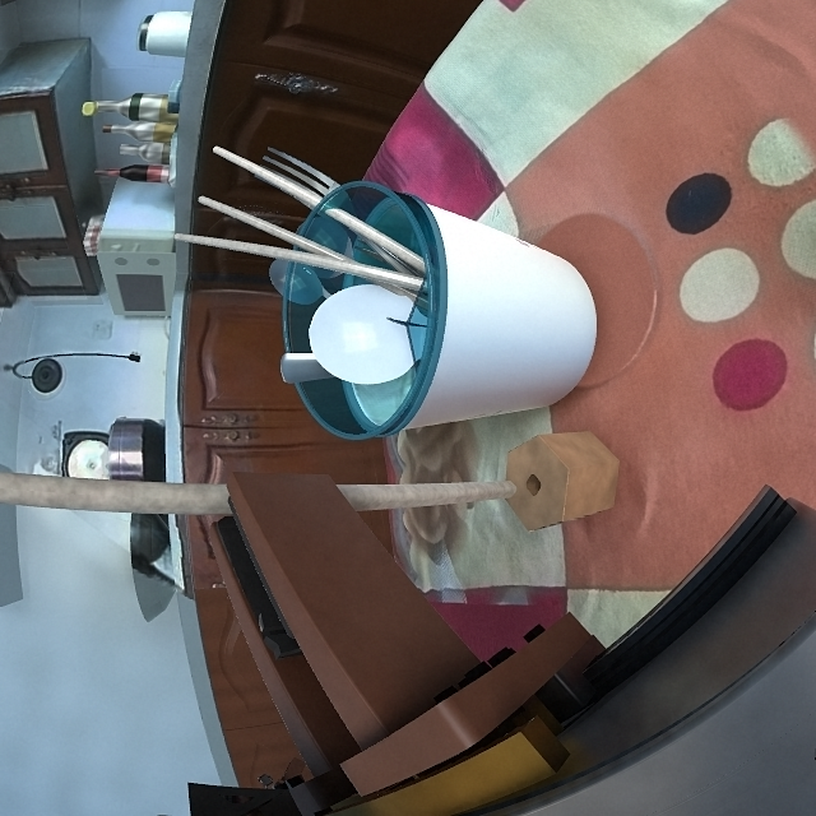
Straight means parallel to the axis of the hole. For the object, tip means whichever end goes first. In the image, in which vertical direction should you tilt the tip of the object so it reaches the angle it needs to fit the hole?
Up
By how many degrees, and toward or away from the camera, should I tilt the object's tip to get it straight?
21 degrees, toward the camera.
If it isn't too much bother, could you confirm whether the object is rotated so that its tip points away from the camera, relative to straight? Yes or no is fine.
Yes
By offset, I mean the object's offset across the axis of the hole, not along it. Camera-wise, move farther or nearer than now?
Farther
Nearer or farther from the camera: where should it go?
farther
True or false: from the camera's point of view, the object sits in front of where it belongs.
True
